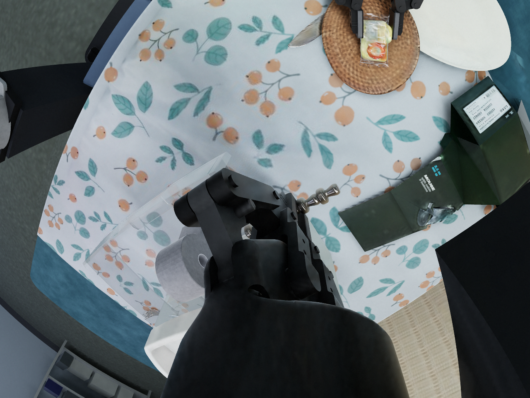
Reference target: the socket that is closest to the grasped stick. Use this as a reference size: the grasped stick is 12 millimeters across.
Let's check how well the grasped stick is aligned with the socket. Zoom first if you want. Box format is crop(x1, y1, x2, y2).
crop(160, 190, 260, 290)
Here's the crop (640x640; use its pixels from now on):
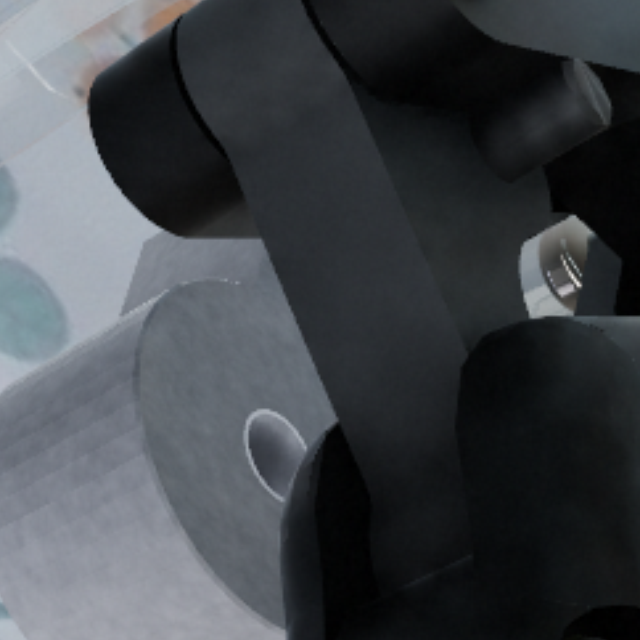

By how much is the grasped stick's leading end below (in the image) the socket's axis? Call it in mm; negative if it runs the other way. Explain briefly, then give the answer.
Leading end at (562, 273), socket at (279, 456)
Gap along the axis ≈ 49.8 mm
Pushed straight in, it lands at (264, 429)
Its miss has a component of 31.4 px up in the image
Scale that way ≈ 7.39 px/mm
Offset = 31.4 / 7.39 = 4.2 mm
Answer: -4.2

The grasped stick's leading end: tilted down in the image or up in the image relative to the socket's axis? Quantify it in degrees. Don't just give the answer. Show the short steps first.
Leading end at (562, 273)
10 mm back along its center line: (627, 242)
If it were straight, that would be at (629, 238)
The difference has a component of 2.7 px down in the image
At about 8.28 px/mm, that's 2.7 / 8.28 = 0.3 mm
Its rear end leans asin(0.3 / 10) = 2° that way, so its leading end points up in the image
Answer: Up, 2°

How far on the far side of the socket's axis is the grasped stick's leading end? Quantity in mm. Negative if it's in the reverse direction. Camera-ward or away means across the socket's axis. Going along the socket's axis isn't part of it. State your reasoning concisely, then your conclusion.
Leading end at (562, 273), socket at (279, 456)
Gap along the axis ≈ 49.8 mm
Pushed straight in, it lands at (264, 429)
Its miss has a component of 1.4 px toward the camera
Scale that way ≈ 4.08 px/mm
Offset = 1.4 / 4.08 = 0.3 mm
Answer: -0.3

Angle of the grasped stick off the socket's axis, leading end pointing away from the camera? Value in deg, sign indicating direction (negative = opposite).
7

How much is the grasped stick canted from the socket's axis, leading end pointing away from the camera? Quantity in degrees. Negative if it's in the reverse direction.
7

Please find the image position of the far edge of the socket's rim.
(302, 445)

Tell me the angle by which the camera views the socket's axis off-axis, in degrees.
56°

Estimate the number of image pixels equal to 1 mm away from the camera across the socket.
4.1

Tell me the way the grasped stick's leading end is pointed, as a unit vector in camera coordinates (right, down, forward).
[-0.81, 0.44, 0.39]

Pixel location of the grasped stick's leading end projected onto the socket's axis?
(579, 303)
